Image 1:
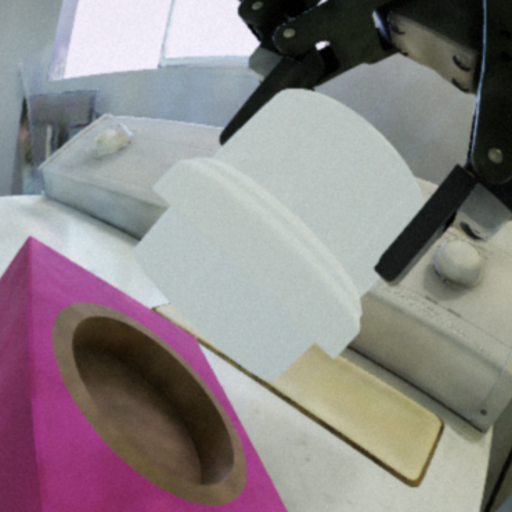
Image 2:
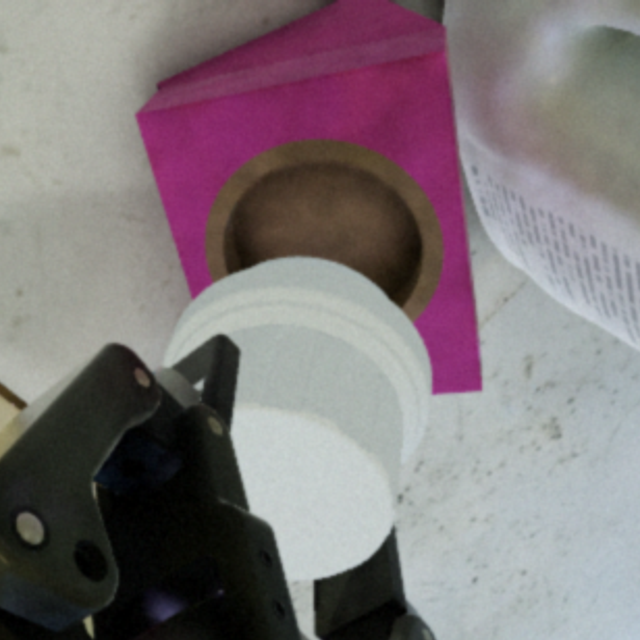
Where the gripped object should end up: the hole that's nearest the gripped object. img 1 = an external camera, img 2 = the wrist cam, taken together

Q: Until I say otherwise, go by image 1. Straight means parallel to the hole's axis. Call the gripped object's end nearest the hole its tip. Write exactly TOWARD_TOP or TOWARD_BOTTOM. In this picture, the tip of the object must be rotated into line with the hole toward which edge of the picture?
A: TOWARD_TOP
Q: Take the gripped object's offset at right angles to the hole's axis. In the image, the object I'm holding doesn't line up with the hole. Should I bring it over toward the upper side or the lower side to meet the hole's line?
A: lower
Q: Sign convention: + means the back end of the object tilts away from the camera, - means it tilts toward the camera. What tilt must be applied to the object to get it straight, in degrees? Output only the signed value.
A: -2
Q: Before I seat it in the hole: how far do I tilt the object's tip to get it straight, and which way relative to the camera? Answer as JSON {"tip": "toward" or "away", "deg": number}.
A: {"tip": "away", "deg": 2}
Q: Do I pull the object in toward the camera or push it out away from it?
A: Pull it in toward the camera, 15 mm.
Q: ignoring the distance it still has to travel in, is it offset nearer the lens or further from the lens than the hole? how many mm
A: further from the lens, 15 mm
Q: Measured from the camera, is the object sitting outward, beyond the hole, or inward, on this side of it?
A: Outward
